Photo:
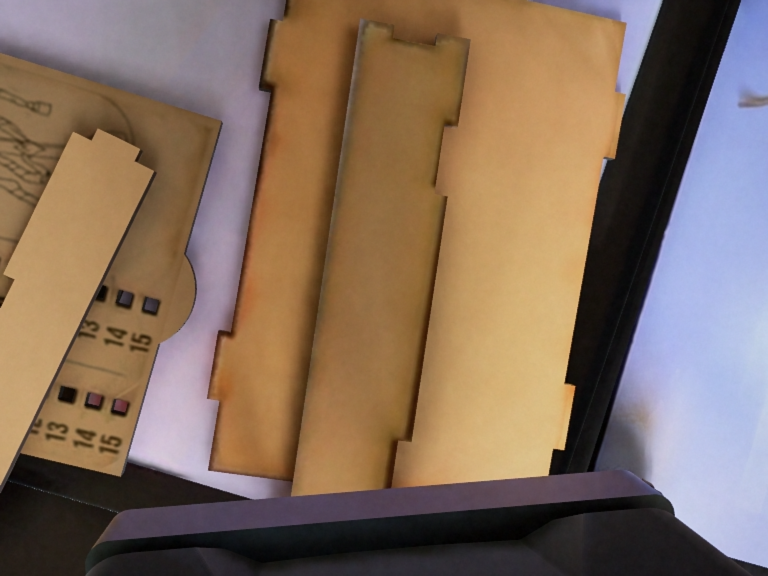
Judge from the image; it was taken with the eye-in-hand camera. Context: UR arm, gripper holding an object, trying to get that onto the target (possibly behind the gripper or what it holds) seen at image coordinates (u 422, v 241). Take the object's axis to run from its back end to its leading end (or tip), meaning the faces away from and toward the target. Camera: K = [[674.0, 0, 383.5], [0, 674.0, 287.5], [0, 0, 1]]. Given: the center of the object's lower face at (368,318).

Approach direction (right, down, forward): [-0.11, -0.04, 0.99]
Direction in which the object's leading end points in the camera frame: [-0.09, -0.02, 1.00]
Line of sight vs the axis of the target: 9.9°
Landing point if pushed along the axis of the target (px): (367,317)

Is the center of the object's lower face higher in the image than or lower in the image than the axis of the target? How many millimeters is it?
18 mm lower

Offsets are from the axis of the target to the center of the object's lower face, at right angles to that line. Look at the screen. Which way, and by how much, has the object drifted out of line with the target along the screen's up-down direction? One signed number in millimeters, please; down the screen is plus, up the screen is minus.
+18 mm

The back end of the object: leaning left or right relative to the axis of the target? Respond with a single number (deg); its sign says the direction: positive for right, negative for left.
-1.3

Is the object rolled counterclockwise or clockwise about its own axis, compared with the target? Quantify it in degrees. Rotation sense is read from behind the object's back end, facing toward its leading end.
1.0° counterclockwise

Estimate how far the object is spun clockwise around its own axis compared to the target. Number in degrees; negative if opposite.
-1.0
